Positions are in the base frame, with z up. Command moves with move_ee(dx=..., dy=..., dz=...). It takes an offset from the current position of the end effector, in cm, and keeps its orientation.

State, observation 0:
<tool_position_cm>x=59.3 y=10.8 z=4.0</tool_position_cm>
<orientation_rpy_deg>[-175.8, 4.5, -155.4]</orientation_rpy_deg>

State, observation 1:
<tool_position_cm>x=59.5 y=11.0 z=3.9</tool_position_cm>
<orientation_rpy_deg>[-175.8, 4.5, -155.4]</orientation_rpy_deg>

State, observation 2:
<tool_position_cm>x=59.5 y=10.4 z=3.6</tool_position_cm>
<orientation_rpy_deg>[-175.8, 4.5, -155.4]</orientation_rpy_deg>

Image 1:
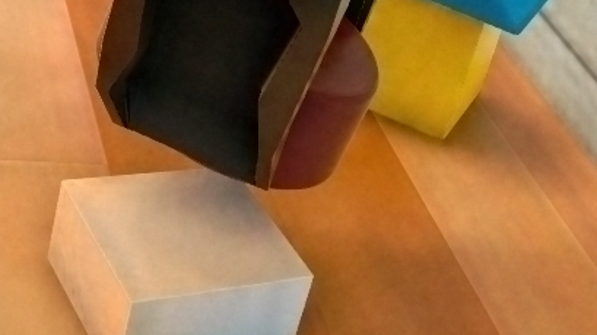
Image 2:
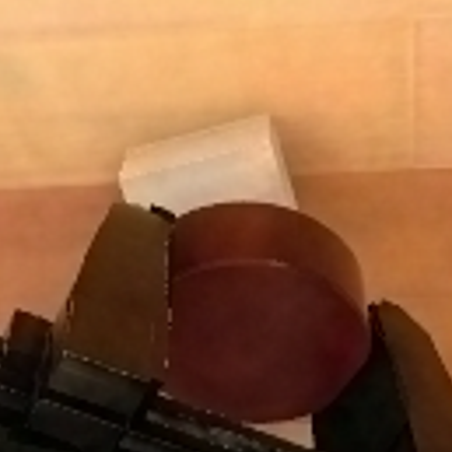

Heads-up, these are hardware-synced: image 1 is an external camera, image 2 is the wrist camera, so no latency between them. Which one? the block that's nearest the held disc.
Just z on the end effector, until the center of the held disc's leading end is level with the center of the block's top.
move_ee(dx=0.0, dy=0.0, dz=-1.8)

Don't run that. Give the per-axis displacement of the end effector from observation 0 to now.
x=0.2 y=-0.4 z=-0.4

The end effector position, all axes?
x=59.5 y=10.4 z=3.6
